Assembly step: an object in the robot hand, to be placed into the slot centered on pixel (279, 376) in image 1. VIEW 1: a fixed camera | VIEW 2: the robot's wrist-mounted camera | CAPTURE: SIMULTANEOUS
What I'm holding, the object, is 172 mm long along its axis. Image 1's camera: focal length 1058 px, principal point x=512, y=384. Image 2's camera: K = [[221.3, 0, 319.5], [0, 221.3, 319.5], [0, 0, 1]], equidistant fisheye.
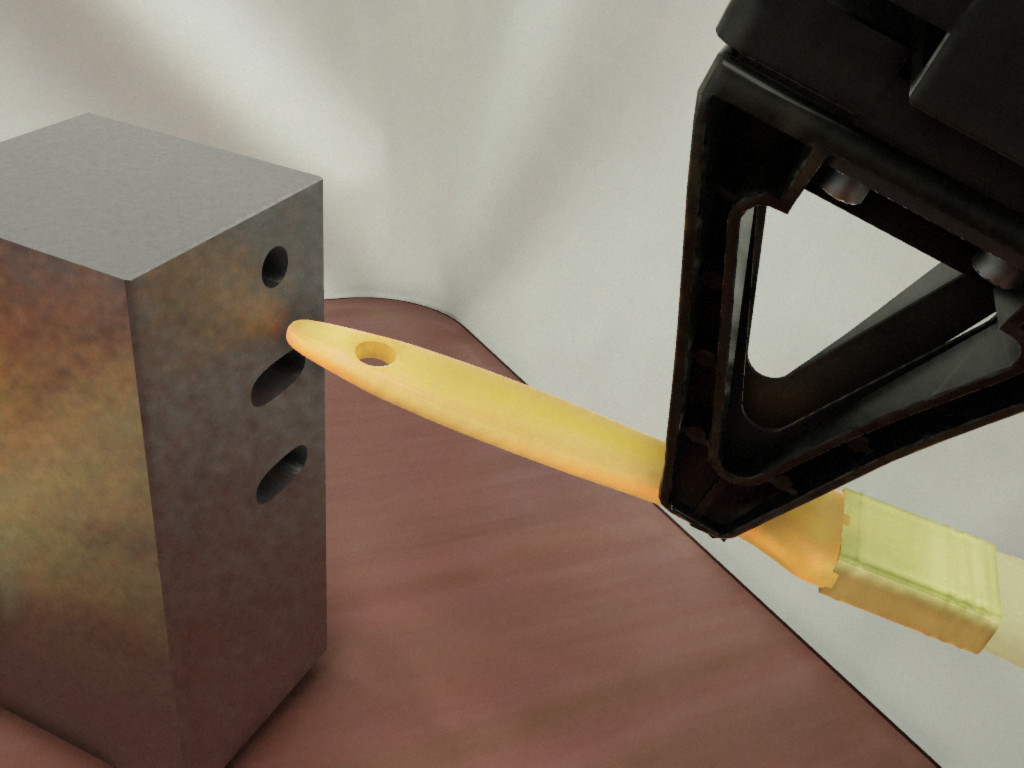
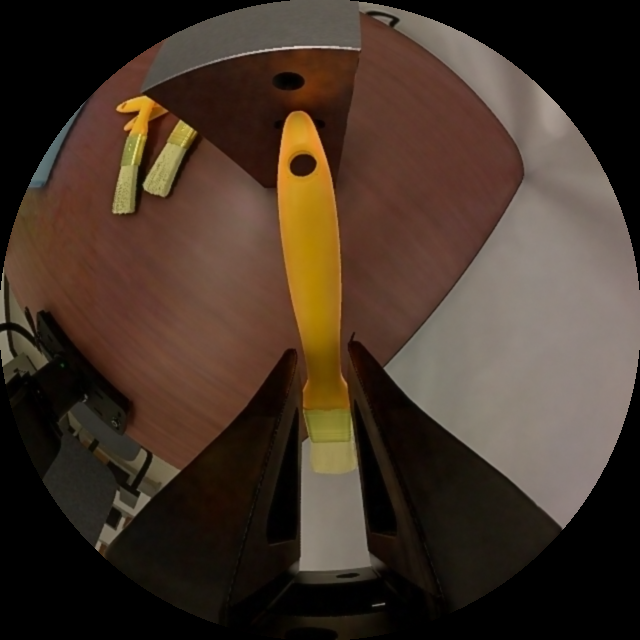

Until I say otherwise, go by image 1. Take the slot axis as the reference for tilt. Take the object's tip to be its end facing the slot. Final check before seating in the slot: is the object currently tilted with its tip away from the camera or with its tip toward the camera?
It is tilted with its tip 11.5° toward the camera.
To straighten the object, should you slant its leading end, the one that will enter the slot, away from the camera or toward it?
away
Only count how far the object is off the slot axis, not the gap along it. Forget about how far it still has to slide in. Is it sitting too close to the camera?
Yes
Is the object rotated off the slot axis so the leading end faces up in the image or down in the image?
up
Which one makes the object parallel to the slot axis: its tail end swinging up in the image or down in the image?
up
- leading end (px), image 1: x=288, y=329
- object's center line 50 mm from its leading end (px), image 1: x=542, y=426
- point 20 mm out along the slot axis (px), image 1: x=369, y=409
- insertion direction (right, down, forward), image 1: [-0.90, -0.30, 0.32]
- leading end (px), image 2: x=297, y=111
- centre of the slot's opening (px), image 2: x=298, y=124
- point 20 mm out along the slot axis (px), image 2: x=294, y=177
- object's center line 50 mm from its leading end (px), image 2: x=314, y=275
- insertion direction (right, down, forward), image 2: [0.05, -0.94, -0.32]
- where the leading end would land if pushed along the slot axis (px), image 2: x=297, y=107
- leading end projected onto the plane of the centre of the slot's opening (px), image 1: x=280, y=326
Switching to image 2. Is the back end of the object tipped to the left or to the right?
right
